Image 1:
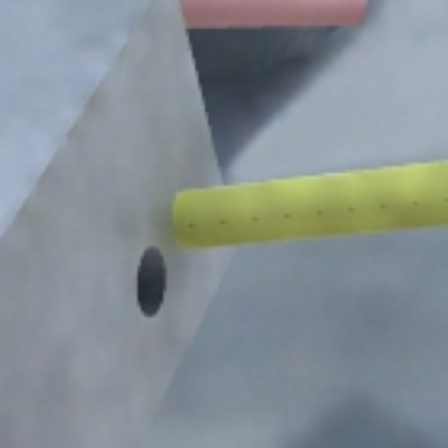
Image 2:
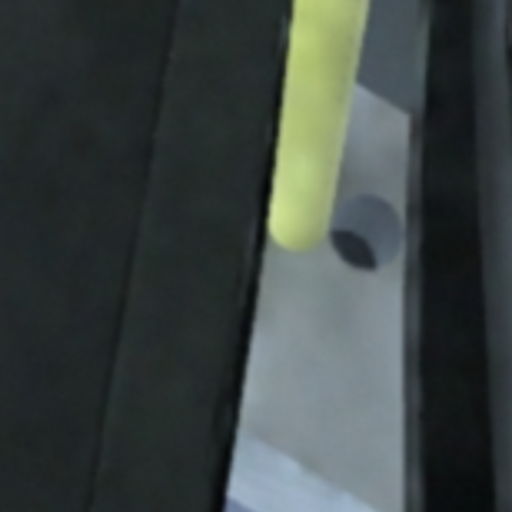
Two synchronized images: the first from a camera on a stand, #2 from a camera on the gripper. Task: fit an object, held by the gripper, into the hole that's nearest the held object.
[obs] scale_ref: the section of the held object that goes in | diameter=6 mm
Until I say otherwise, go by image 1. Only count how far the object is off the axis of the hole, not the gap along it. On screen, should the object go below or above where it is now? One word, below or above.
below

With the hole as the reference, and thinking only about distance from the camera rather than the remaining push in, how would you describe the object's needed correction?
Closer to the camera

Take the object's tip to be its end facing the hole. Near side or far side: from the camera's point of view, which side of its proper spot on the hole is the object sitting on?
Far side

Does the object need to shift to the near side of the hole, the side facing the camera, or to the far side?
near

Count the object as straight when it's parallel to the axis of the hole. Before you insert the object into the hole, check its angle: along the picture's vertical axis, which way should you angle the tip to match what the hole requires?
Up

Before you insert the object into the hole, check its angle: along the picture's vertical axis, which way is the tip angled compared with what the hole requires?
Down

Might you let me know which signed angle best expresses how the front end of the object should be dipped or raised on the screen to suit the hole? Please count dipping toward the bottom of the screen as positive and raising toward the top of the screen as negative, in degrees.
-6°

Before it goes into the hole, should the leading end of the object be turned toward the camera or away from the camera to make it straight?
away
